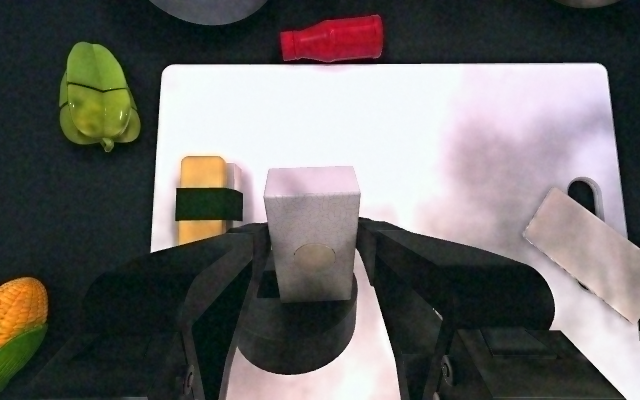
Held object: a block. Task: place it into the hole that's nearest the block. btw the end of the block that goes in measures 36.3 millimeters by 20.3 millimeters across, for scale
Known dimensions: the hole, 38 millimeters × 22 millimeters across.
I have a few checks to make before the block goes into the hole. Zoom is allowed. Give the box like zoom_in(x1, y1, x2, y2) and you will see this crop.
zoom_in(170, 80, 440, 350)
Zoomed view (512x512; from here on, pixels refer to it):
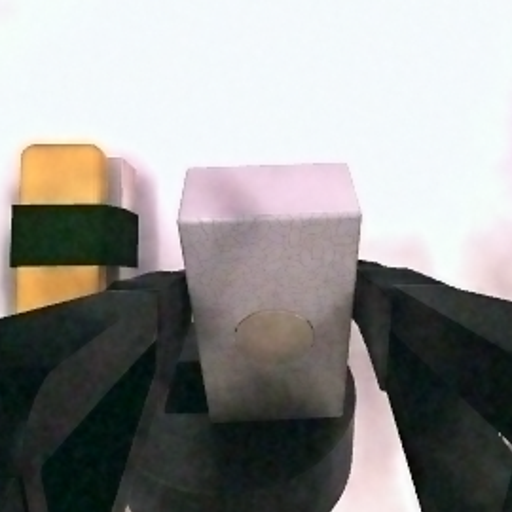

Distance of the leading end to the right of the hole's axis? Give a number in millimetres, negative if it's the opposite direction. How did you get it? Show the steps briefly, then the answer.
Leading end at (275, 390), hole at (233, 384)
Gap along the axis ≈ 2.9 mm
Pushed straight in, it lands at (275, 397)
Its miss has a component of 41.6 px right
Scale that way ≈ 3.4 px/mm
Offset = 41.6 / 3.4 = 12.2 mm
So: 12.2

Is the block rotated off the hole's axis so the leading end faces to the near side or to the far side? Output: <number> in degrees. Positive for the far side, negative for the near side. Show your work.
Leading end at (275, 390)
50 mm back along its center line: (271, 258)
If it were straight, that would be at (271, 236)
The difference has a component of 19.4 px to the near side
At about 2.01 px/mm, that's 19.4 / 2.01 = 9.7 mm
Its rear end leans asin(9.7 / 50) = 11° that way, so its leading end points to the far side
So: 11

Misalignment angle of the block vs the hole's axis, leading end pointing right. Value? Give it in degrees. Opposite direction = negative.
1

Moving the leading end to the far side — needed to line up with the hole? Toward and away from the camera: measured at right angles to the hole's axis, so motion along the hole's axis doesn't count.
Yes

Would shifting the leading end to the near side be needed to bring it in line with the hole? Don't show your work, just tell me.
No

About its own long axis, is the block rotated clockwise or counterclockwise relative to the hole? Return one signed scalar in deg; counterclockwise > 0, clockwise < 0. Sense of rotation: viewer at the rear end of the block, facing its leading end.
2

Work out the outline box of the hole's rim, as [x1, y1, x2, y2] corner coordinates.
[163, 358, 298, 414]

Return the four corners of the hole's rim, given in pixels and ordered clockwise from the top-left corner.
(175, 361), (295, 358), (298, 410), (163, 414)

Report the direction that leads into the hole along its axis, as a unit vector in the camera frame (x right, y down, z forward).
[0.01, 0.90, 0.45]

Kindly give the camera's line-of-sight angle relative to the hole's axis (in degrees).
47

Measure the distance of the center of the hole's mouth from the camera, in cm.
16.7 cm

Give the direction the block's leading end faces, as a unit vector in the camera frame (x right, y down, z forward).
[0.01, 0.79, 0.61]
